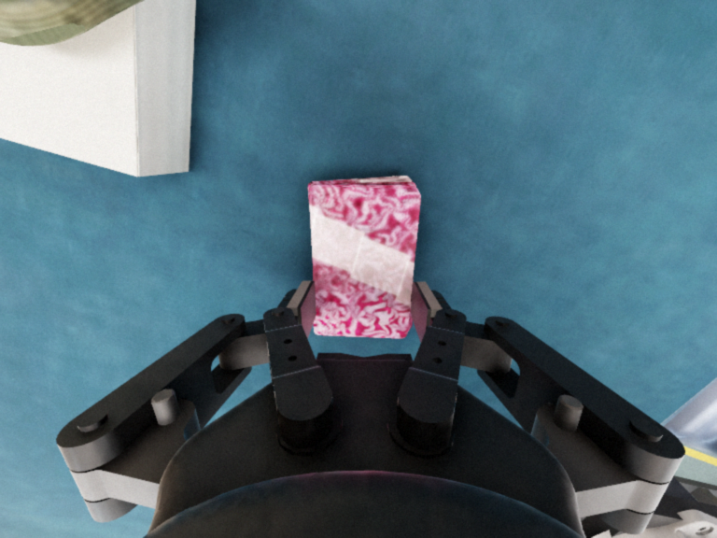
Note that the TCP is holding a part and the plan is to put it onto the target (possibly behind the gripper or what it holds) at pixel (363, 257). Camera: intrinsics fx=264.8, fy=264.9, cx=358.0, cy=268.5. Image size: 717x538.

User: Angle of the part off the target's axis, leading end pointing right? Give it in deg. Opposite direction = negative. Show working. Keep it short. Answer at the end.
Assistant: Leading end at x=363, y=262
10 mm back along its center line: x=363, y=267
If it were straight, that would be at x=364, y=269
The difference has a component of 0.2 px left
At about 1.83 px/mm, that's 0.2 / 1.83 = 0.1 mm
Its back end leans asin(0.1 / 10) = 1° that way, so its leading end points right
=> 1
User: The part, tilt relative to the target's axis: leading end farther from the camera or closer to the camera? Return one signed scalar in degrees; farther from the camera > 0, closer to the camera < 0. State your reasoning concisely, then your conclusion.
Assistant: If it were straight, the part would be seen about 22° from end-on
It's seen about 15° from end-on
Its back end leans 22 - 15 = 7° closer to the camera, so its leading end points farther from the camera
=> 7
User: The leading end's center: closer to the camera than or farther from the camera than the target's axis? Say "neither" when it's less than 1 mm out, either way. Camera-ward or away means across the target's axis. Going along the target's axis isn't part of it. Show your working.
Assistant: Leading end at x=363, y=262, target at x=363, y=257
Gap along the axis ≈ 7.8 mm
Pushed straight on, it lands at x=363, y=257
Its miss has a component of 0.7 px farther from the camera
Scale that way ≈ 1.53 px/mm
Offset = 0.7 / 1.53 = 0.5 mm
=> neither
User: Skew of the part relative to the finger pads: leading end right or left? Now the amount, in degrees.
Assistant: 0°
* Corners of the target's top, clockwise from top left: x=308, y=183, x=415, y=180, x=408, y=316, x=322, y=318
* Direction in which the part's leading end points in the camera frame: [0.02, -0.29, 0.96]
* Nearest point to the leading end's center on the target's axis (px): x=364, y=262
